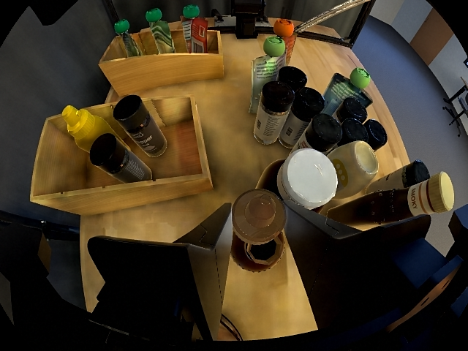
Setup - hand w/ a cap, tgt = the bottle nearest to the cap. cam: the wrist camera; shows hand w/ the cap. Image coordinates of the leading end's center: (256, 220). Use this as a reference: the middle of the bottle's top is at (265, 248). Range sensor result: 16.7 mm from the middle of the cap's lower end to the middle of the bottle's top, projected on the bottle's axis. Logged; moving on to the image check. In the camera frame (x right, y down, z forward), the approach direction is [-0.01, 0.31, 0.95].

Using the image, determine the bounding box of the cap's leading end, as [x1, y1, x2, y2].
[231, 197, 280, 245]
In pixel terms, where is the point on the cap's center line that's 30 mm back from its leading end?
(262, 206)
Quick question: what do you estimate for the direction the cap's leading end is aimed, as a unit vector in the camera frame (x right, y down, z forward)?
[0.02, 0.45, 0.89]
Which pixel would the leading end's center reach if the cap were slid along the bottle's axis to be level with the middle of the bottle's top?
(253, 222)
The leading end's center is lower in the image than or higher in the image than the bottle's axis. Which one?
higher
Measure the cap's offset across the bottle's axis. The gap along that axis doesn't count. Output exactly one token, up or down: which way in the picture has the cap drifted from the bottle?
up
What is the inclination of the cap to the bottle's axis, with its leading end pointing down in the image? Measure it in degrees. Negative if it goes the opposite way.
9
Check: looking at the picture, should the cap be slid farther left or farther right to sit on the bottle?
Farther right
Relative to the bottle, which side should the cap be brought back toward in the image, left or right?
Right
